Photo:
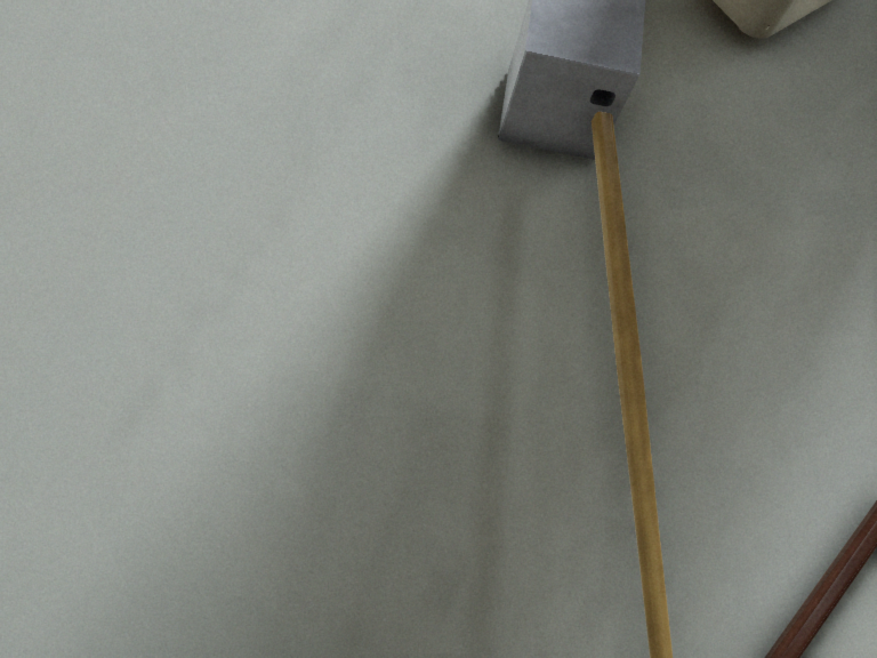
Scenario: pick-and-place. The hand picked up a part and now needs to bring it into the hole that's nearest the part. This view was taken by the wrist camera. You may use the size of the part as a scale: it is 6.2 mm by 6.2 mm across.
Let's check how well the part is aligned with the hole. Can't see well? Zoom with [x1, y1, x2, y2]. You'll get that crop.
[520, 40, 660, 180]
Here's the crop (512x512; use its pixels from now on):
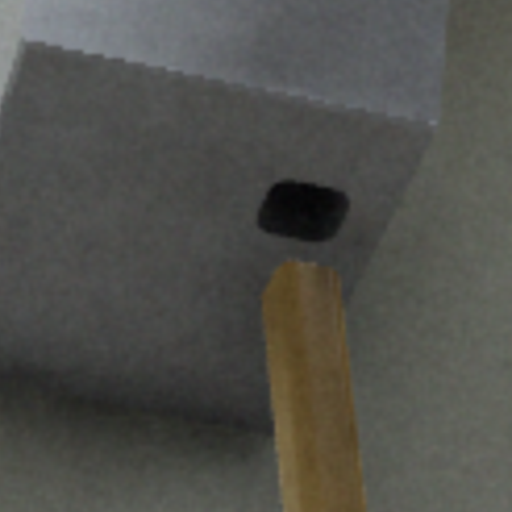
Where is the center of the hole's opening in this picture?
[302, 211]
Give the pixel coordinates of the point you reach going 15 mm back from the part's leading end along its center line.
[313, 407]
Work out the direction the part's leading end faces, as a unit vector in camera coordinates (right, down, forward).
[0.01, -0.88, 0.48]
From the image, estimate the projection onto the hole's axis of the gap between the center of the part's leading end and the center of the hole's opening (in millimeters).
9 mm
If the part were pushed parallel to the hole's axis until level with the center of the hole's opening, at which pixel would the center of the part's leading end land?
[306, 208]
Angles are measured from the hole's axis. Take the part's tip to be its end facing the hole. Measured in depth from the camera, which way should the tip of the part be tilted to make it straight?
Toward the camera
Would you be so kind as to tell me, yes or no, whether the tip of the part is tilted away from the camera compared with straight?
Yes
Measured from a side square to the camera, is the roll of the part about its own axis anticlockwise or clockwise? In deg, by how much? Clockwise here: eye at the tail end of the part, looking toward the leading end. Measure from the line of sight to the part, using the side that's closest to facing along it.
clockwise, 26°
